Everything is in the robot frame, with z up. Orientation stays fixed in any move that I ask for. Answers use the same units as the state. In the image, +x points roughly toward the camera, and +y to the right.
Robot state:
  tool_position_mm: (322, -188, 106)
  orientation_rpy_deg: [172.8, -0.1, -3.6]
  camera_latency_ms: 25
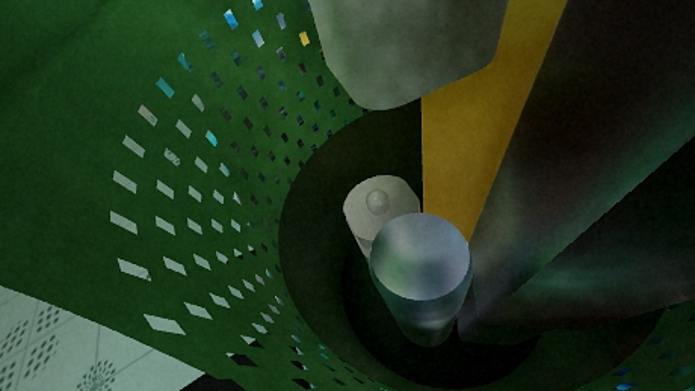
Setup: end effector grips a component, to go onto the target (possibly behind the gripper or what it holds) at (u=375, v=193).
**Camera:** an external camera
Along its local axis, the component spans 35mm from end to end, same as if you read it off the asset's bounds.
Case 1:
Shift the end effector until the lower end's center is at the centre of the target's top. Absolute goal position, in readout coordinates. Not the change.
(323, -197, 75)
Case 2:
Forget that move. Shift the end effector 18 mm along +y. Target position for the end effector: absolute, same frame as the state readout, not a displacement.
(322, -170, 106)
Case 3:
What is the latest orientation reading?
[172.8, -0.1, -3.6]
